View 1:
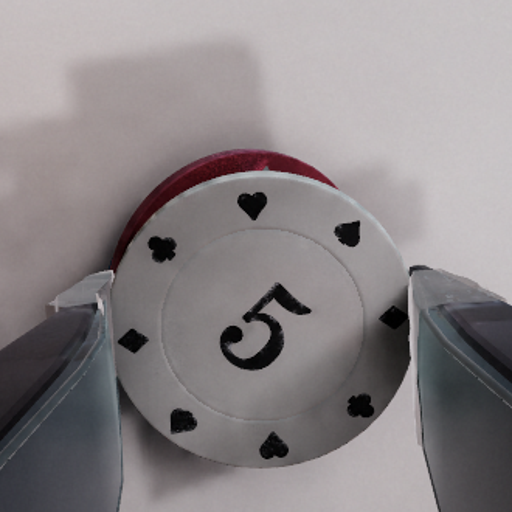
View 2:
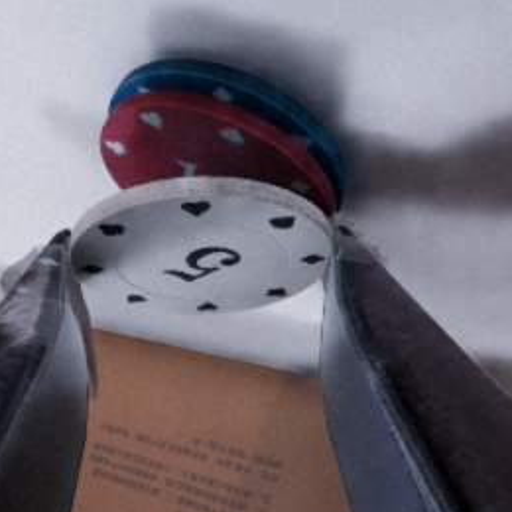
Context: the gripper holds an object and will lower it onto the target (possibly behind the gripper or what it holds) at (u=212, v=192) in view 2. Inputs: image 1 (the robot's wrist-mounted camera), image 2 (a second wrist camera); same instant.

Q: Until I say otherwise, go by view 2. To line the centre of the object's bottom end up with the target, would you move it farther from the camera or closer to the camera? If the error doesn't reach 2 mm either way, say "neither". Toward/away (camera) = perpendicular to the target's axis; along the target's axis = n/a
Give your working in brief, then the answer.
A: View 2: leading end at [203, 247], target at [212, 192]
View 1: leading end at [262, 318], target at [248, 288]
Let g be the gap along the axis, d the offset away from view 2's camera, and s the offset to the right in view 2
s ≈ 2.2 mm
In view 2 it looks 7.9 mm out along the axis: 0.87 g + 0.5 d - 0.01 s = 7.9
In view 1 it looks 2.1 mm across the axis (down is positive): -0.87 d + 0.5 s = 2.1
Solving: g = 9.8 mm, d = -1.1 mm
Answer: neither

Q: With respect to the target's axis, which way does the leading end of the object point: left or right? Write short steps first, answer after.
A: Leading end at [203, 247]
10 mm back along its center line: [204, 308]
If it were straight, that would be at [176, 304]
The difference has a component of 27.1 px right
At about 6.94 px/mm, that's 27.1 / 6.94 = 3.9 mm
Its rear end leans asin(3.9 / 10) = 23° that way, so its leading end points left
Answer: left
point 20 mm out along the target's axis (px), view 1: [316, 337]
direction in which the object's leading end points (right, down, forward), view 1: [-0.02, -0.18, 0.98]
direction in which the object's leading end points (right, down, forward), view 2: [-0.05, -0.90, 0.44]
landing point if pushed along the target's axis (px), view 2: [226, 195]
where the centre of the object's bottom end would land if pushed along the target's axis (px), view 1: [232, 296]

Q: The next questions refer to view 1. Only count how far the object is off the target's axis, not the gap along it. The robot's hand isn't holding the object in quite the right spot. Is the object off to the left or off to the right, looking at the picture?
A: It's off to the left.

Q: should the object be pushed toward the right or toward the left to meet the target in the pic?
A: toward the right
